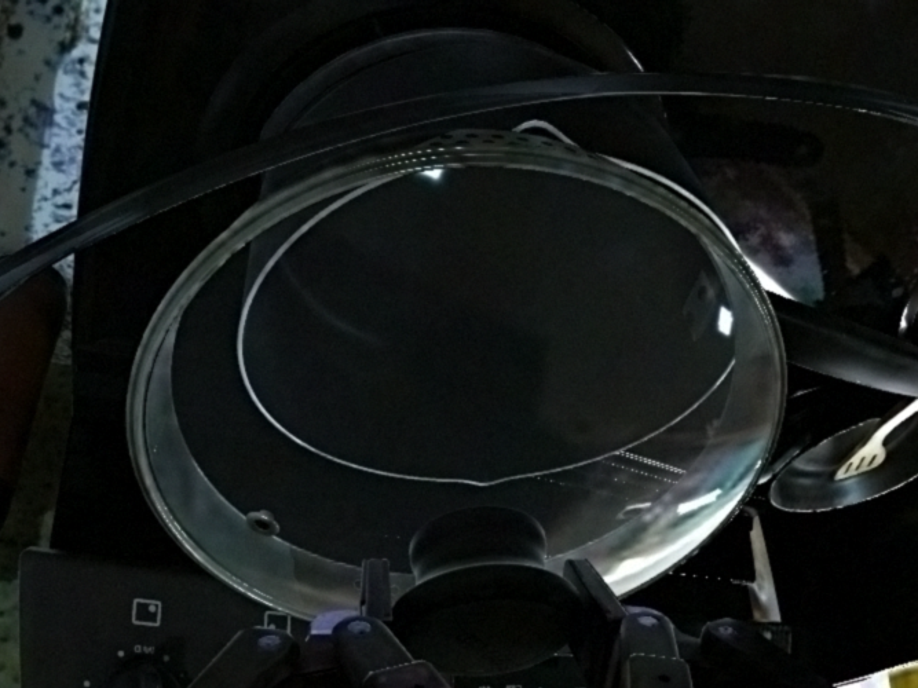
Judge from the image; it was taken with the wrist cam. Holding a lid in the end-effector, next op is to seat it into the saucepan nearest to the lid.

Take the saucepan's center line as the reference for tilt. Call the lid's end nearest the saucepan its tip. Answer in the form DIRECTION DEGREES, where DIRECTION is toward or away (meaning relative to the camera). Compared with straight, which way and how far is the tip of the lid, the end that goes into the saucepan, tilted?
away 14.8
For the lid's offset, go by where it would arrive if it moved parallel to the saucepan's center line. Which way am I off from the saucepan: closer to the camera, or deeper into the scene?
Closer to the camera.
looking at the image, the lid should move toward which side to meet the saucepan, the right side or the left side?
the right side
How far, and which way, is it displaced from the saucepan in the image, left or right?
18.6 mm left
